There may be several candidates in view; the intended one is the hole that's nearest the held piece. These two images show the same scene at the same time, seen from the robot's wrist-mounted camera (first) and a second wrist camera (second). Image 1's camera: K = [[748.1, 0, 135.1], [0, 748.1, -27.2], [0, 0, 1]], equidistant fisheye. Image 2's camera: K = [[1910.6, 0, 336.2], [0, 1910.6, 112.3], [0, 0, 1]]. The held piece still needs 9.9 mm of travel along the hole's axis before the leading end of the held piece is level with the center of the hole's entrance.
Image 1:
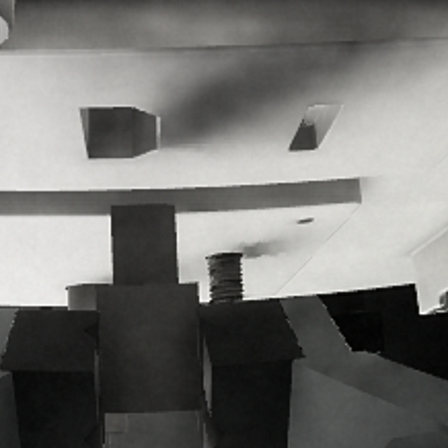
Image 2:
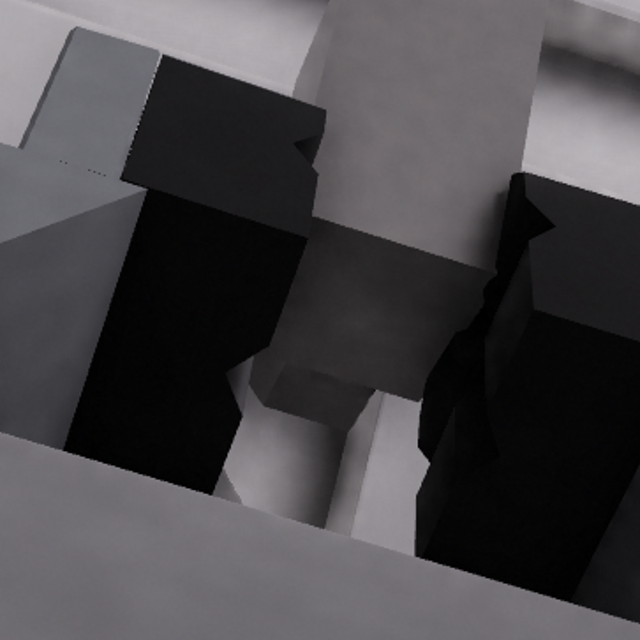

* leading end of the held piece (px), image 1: (142, 211)
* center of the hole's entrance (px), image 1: (120, 136)
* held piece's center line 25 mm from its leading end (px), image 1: (149, 394)
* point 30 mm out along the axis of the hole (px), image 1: (125, 357)
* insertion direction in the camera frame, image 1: [-0.03, -0.83, 0.56]
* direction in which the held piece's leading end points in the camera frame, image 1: [-0.03, -0.91, 0.42]
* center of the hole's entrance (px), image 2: (310, 407)
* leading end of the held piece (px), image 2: (315, 309)
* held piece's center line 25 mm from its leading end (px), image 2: (423, 102)
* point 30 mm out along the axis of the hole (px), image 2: (422, 260)
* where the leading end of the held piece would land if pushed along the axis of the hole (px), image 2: (286, 354)
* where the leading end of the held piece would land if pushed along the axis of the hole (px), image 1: (140, 144)
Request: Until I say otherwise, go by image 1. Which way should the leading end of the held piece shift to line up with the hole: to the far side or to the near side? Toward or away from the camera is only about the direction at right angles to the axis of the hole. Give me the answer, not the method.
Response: near side
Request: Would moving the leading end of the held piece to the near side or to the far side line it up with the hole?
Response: near side
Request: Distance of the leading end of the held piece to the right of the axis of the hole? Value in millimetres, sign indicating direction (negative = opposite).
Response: 2.7
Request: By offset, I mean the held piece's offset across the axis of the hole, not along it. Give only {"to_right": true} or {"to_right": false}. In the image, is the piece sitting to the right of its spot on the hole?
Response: {"to_right": true}
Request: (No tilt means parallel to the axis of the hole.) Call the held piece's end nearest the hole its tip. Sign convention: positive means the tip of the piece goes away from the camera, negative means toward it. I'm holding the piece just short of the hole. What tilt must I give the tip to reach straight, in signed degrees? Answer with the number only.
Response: 9.5
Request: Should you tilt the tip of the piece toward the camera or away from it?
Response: away
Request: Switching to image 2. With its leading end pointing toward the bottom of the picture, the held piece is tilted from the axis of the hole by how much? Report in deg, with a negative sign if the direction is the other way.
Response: 9.4
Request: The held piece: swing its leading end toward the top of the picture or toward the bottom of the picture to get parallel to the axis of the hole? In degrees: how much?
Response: up, 9.4°
